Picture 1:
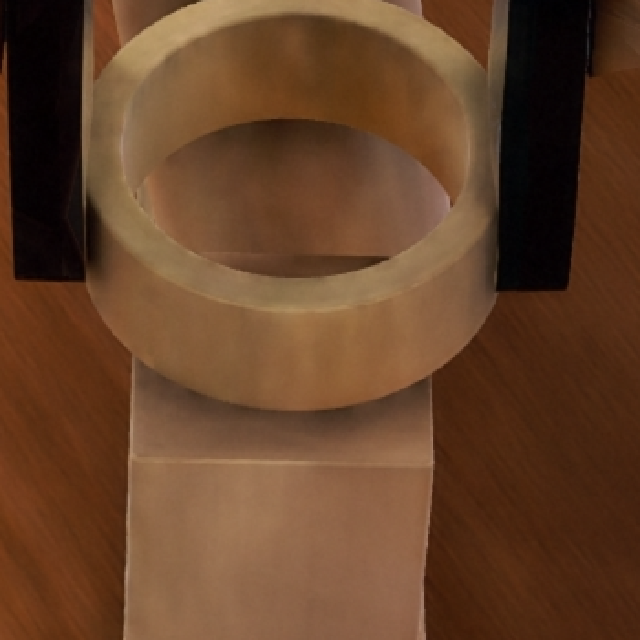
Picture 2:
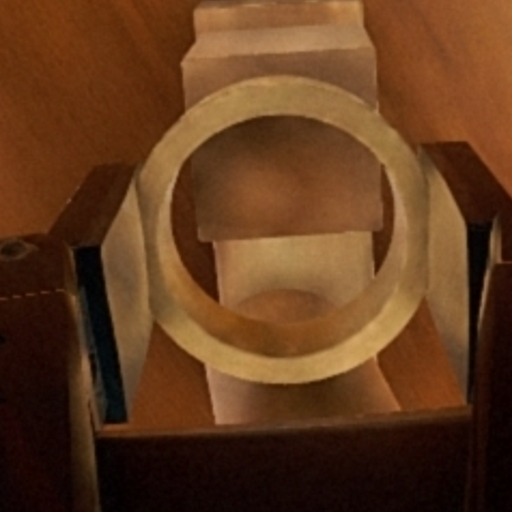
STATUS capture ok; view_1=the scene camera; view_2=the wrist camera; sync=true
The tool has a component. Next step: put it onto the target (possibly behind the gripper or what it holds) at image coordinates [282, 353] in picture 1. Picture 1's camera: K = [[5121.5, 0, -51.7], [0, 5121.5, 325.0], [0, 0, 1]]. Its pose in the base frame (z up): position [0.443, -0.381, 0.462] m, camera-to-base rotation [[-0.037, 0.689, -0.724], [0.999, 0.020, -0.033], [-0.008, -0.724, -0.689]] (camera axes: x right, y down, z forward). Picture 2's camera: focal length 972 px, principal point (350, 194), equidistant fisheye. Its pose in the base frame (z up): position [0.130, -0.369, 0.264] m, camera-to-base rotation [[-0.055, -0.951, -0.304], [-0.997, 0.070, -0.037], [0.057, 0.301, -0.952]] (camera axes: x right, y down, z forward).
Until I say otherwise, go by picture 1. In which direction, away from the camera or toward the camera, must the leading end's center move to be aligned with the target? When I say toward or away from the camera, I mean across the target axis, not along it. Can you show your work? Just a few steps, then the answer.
Picture 1: leading end at (291, 249), target at (282, 353)
Picture 2: leading end at (282, 215), target at (284, 147)
Let g be the gap along the axis, d the offset away from picture 1's camera, and s the offset to the right in picture 1
s ≈ 0.4 mm
In picture 1 it looks 9.9 mm out along the axis: 0.72 g + 0.69 d = 9.9
In picture 2 it looks 9.9 mm out along the axis: 0.25 g + 0.97 d + 0.06 s = 9.9
Solving: g = 5.3 mm, d = 8.8 mm
Answer: Toward
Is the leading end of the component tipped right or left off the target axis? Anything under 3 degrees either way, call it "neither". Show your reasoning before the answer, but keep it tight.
Leading end at (291, 249)
10 mm back along its center line: (293, 179)
If it were straight, that would be at (295, 170)
The difference has a component of 1.6 px left
At about 10.71 px/mm, that's 1.6 / 10.71 = 0.1 mm
Its back end leans asin(0.1 / 10) = 1° that way, so its leading end points right
Answer: neither
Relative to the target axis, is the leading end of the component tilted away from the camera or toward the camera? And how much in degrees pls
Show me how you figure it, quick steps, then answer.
Leading end at (291, 249)
10 mm back along its center line: (293, 179)
If it were straight, that would be at (295, 170)
The difference has a component of 8.5 px toward the camera
At about 7.13 px/mm, that's 8.5 / 7.13 = 1.2 mm
Its back end leans asin(1.2 / 10) = 7° that way, so its leading end points away from the camera
Answer: Away, 7 degrees
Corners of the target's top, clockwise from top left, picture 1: (133, 247), (427, 253), (437, 463), (129, 457)
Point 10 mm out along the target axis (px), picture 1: (285, 276)
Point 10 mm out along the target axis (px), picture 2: (283, 165)
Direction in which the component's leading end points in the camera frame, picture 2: [-0.07, -0.18, 0.98]
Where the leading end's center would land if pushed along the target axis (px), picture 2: (282, 203)
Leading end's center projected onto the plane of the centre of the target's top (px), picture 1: (289, 290)
